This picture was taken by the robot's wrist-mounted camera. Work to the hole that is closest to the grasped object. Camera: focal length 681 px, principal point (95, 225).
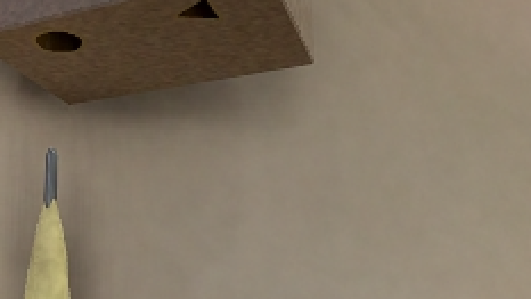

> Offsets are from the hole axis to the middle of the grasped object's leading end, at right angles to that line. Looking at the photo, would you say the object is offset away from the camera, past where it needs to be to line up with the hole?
Yes
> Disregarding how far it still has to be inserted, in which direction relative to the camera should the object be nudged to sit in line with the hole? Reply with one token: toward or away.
toward
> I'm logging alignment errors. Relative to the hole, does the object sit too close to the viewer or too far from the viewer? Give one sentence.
It sits too far from the viewer.
